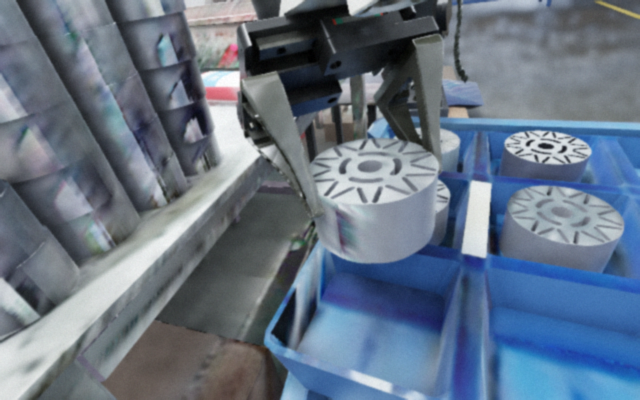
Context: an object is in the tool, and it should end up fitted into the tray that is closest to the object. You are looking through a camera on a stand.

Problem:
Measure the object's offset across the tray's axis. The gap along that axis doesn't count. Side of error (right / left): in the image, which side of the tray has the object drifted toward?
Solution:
Right

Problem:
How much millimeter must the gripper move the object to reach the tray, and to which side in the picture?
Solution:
4.1 mm to the left

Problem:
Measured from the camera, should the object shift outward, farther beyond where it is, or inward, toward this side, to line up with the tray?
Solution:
Inward
